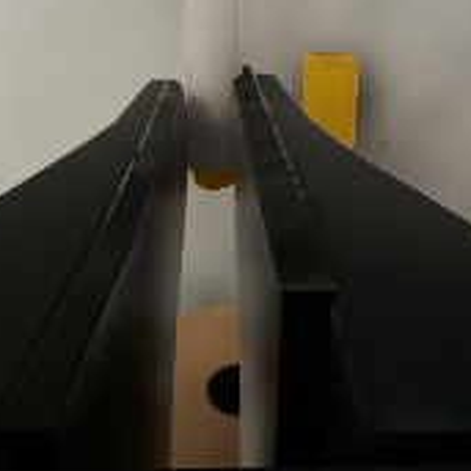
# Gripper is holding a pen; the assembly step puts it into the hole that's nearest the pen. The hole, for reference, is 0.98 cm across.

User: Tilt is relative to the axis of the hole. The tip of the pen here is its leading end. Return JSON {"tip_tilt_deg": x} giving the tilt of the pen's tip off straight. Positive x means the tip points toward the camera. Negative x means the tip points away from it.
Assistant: {"tip_tilt_deg": -2}
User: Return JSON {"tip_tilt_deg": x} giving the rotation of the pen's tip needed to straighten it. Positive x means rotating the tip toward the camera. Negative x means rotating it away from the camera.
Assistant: {"tip_tilt_deg": 2}
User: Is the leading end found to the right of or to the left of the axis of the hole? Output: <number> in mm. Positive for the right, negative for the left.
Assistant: -3.6
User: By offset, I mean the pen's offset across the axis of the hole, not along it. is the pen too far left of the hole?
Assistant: yes
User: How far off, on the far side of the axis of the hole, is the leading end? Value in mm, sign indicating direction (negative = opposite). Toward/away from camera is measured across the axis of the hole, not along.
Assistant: 8.2
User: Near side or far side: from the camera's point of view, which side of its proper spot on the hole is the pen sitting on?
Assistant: Far side
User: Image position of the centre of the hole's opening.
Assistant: (238, 389)
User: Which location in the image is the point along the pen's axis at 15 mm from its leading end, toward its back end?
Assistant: (214, 100)
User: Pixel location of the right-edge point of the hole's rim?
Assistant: (266, 388)
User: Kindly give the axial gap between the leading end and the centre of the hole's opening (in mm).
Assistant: 34.6
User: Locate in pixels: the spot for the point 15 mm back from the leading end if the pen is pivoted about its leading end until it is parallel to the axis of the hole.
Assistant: (212, 99)
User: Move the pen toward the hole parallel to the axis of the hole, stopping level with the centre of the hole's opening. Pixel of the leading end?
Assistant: (217, 352)
